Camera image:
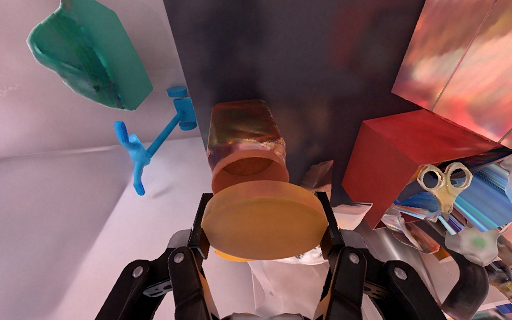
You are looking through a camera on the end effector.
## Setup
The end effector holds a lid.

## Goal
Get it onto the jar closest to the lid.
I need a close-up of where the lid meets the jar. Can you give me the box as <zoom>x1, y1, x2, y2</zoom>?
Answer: <zoom>130, 40, 380, 290</zoom>
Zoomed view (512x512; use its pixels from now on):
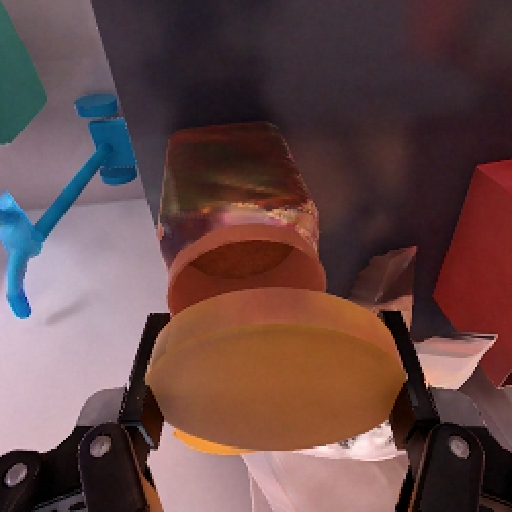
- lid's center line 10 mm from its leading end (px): (274, 398)
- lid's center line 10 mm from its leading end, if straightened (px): (279, 398)

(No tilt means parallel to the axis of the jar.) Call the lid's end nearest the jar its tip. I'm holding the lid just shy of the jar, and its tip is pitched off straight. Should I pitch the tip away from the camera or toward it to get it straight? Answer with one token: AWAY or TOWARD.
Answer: TOWARD

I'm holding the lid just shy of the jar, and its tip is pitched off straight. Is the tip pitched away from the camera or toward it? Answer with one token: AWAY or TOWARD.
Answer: AWAY
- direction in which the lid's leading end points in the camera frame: [0.01, -0.64, 0.77]
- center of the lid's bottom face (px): (273, 369)

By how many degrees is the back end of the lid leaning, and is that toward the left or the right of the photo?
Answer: 9°, toward the left.

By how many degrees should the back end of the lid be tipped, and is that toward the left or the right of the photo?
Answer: 9°, toward the right.
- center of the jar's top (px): (248, 298)

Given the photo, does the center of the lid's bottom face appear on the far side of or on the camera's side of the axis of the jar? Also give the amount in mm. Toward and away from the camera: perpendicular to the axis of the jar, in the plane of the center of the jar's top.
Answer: 18 mm to the camera's side

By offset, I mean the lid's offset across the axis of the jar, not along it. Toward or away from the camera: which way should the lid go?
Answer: Away from the camera
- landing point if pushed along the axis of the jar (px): (254, 270)
